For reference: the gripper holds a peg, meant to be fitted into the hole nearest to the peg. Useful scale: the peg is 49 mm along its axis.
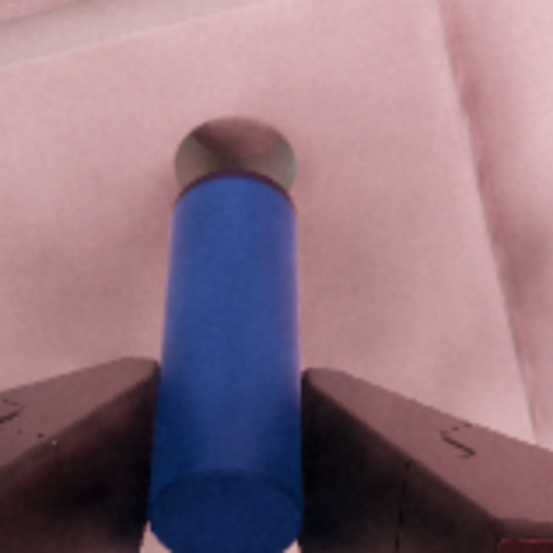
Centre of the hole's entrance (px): (235, 168)
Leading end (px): (234, 217)
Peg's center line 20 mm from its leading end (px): (231, 325)
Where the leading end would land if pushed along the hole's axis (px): (238, 139)

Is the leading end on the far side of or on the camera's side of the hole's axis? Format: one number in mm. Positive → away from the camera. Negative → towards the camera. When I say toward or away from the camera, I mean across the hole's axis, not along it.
-4.8

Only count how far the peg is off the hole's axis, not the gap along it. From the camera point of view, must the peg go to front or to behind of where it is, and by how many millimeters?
To behind, 4.8 mm
